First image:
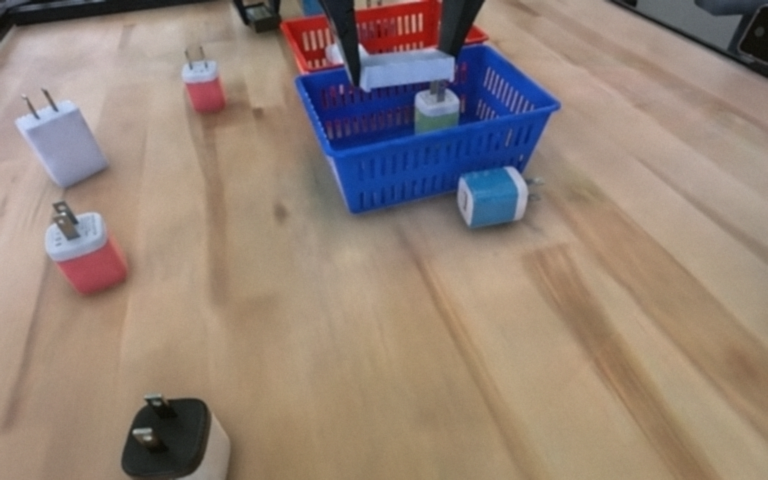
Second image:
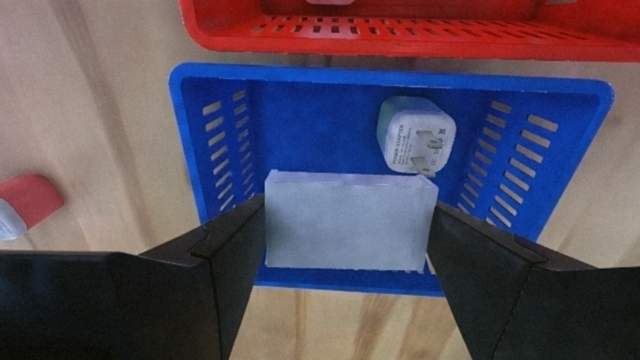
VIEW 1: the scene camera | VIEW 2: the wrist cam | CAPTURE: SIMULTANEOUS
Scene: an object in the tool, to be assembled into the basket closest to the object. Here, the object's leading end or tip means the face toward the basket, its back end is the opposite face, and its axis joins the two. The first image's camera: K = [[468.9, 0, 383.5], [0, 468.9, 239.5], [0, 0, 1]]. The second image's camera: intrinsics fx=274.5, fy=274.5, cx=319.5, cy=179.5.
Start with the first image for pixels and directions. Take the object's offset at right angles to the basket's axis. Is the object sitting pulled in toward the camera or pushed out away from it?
Pulled in toward the camera, 1.4 mm.
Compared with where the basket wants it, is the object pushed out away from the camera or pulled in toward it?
Pulled in
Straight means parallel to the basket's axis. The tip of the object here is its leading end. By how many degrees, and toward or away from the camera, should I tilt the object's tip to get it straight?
12 degrees, away from the camera.
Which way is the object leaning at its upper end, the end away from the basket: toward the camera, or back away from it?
Back away from it
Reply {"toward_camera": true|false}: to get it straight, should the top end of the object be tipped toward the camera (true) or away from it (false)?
{"toward_camera": true}
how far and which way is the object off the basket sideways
11.4 mm left
